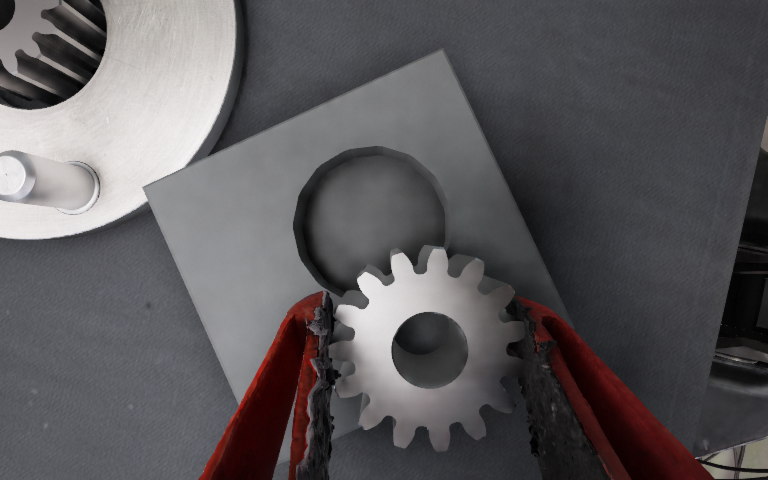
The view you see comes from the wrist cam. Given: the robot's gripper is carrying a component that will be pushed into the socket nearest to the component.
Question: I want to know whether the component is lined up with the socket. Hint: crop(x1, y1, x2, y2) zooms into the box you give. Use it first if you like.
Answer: crop(150, 10, 620, 480)
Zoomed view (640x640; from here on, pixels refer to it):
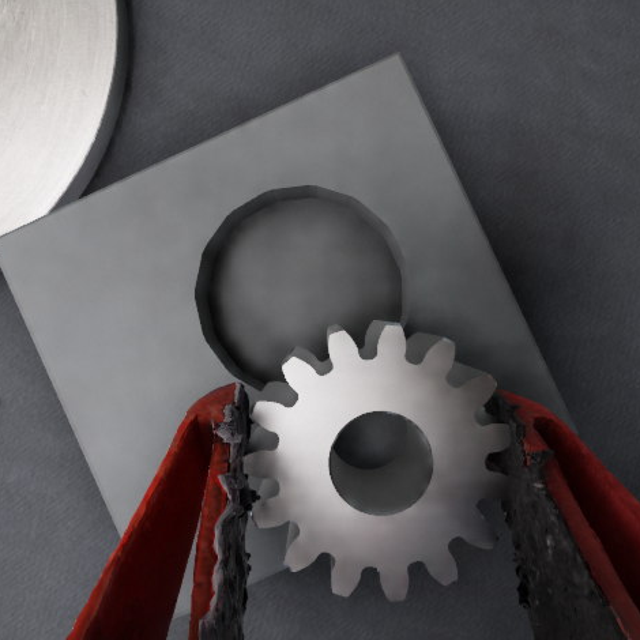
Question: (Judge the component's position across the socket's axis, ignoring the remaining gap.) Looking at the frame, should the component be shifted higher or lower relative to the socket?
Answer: Higher
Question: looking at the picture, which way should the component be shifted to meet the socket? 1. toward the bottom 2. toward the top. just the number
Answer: 2
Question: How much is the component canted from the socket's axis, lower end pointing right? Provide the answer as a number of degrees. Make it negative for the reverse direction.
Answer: -1
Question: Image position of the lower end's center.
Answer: [367, 430]
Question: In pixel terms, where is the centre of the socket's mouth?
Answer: [302, 292]
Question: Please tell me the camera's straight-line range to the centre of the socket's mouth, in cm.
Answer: 12.1 cm
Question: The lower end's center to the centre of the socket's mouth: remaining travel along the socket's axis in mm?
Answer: Can't tell exactly from nearly end-on: roughly 3 to 16 mm. A look from the side would help.
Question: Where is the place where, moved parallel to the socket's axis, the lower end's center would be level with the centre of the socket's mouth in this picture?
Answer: [365, 425]
